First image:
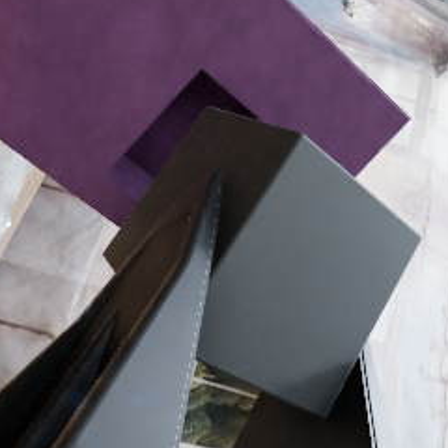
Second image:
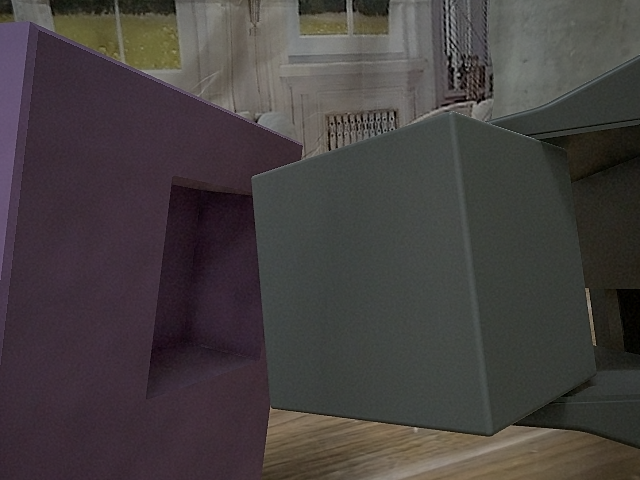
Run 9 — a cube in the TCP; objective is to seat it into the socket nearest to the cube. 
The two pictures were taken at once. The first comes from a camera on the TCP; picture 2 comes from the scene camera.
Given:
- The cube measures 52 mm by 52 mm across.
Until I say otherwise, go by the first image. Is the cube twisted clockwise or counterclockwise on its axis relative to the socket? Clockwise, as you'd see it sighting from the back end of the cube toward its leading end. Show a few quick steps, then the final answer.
Across its leading end, its midline runs from (170, 291) to (263, 149)
Matched to the socket, that would run from (168, 290) to (265, 151)
So it's rolled about 2° counterclockwise
So: counterclockwise
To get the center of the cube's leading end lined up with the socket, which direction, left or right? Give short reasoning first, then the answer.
Leading end at (218, 217), socket at (207, 168)
Gap along the axis ≈ 33.4 mm
Pushed straight in, it lands at (215, 178)
Its miss has a component of 7.4 px right
Scale that way ≈ 2.68 px/mm
Offset = 7.4 / 2.68 = 2.8 mm
So: left
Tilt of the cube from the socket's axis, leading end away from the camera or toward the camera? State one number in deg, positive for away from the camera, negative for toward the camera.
5
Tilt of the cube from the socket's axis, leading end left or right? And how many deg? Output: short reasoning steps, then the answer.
Leading end at (218, 217)
50 mm back along its center line: (309, 280)
If it were straight, that would be at (225, 315)
The difference has a component of 86.7 px right
At about 4.31 px/mm, that's 86.7 / 4.31 = 20.1 mm
Its back end leans asin(20.1 / 50) = 24° that way, so its leading end points left
So: left, 24°
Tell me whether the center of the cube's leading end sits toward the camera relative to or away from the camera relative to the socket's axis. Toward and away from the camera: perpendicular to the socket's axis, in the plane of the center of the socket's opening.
away
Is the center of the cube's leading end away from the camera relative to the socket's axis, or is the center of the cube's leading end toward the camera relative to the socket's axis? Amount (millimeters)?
away, 4.6 mm
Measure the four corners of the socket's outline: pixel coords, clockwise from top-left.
(201, 68), (306, 160), (213, 259), (103, 176)
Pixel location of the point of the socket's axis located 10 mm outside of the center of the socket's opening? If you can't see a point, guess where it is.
(208, 177)
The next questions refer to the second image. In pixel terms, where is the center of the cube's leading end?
(336, 283)
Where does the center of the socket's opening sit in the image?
(223, 283)
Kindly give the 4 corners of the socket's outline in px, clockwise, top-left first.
(172, 175), (280, 198), (259, 360), (145, 400)
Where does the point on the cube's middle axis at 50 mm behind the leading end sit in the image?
(527, 264)
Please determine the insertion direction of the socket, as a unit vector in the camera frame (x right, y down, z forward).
[-0.91, -0.12, 0.40]
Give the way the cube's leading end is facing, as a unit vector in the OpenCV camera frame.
[-0.72, 0.13, 0.68]
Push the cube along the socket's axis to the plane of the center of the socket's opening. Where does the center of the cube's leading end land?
(228, 265)
